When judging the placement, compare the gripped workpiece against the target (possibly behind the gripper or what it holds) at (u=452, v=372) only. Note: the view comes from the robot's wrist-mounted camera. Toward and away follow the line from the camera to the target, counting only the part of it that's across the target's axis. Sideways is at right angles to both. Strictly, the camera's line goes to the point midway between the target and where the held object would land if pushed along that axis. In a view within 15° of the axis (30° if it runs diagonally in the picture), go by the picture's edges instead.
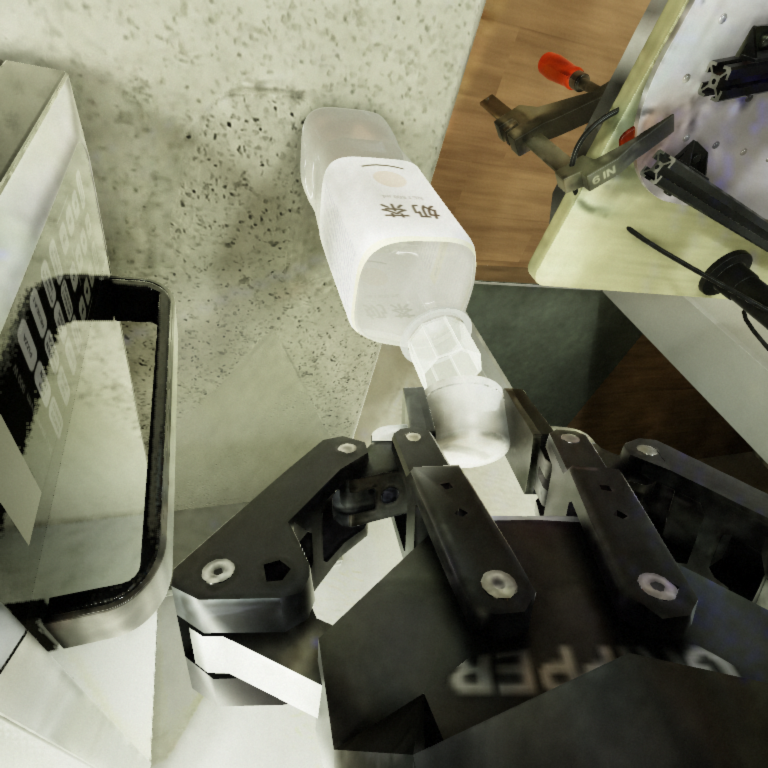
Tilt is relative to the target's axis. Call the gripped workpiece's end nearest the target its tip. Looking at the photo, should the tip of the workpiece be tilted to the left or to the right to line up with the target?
To the left.
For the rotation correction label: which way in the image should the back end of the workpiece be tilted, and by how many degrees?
Right, 18.0°
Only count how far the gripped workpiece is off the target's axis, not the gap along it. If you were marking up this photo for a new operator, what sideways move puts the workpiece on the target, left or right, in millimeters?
Right, 1.2 mm
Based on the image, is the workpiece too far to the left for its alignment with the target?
Yes
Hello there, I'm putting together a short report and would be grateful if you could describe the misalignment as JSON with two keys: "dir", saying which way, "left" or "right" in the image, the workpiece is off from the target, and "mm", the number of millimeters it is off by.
{"dir": "left", "mm": 1.2}
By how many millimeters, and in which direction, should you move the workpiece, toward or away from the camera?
2.4 mm away from the camera
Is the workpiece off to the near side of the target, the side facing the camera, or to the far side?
near
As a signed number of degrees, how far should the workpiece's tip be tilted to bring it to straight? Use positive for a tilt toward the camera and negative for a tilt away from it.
-2.7°
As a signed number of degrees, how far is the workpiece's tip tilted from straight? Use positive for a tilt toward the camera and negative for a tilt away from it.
+2.7°
